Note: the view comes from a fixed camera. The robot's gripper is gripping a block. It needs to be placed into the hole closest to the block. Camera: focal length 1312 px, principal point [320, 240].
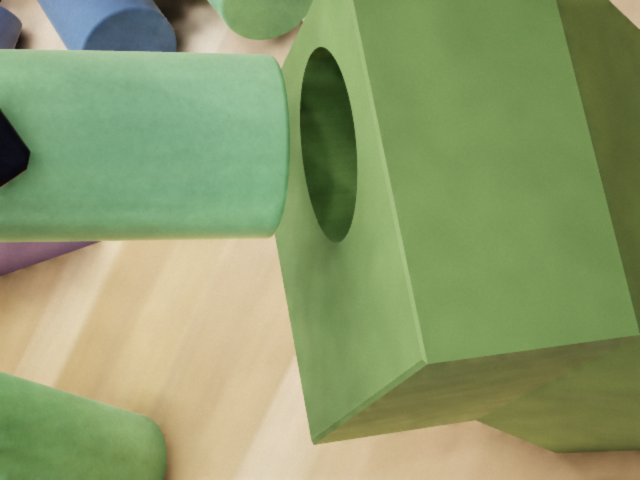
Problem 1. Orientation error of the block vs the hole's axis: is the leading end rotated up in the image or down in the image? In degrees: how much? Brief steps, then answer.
Leading end at [271, 147]
30 mm back along its center line: [122, 145]
If it were straight, that would be at [123, 160]
The difference has a component of 14.7 px up in the image
At about 5.1 px/mm, that's 14.7 / 5.1 = 2.9 mm
Its rear end leans asin(2.9 / 30) = 6° that way, so its leading end points down in the image
Final answer: Down, 6°
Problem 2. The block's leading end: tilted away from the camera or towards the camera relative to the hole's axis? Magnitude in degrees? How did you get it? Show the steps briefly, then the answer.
If it were straight, the block would be seen about 76° from end-on
It's seen about 78° from end-on
Its rear end leans 78 - 76 = 2° away from the camera, so its leading end points towards the camera
Final answer: Towards, 2°
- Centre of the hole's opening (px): [326, 145]
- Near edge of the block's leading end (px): [292, 144]
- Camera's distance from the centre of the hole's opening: 27.0 cm
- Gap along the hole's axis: 11.7 mm
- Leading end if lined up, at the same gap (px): [271, 150]
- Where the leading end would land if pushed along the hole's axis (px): [326, 142]
